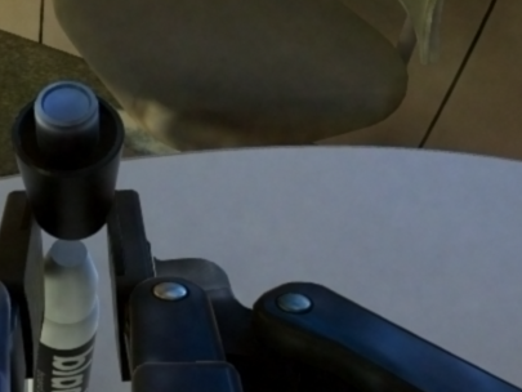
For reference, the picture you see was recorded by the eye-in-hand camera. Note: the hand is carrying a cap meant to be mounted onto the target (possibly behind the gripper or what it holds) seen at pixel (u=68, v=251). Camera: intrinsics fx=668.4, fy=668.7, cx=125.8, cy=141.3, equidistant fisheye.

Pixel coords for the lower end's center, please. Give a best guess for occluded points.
(72, 207)

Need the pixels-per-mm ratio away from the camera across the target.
3.7

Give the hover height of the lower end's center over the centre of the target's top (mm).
16.9

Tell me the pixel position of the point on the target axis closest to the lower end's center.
(73, 200)

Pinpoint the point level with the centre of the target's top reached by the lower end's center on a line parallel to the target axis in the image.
(67, 259)

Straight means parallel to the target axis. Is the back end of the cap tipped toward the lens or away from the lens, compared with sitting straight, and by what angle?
Toward the lens, 8°

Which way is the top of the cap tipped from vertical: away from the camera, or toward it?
toward

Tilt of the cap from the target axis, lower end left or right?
Right

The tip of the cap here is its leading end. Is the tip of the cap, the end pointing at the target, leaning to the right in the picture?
Yes

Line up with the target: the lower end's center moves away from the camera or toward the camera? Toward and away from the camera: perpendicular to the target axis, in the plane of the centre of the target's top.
Away

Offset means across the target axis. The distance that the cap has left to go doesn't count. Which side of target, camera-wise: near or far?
Near.
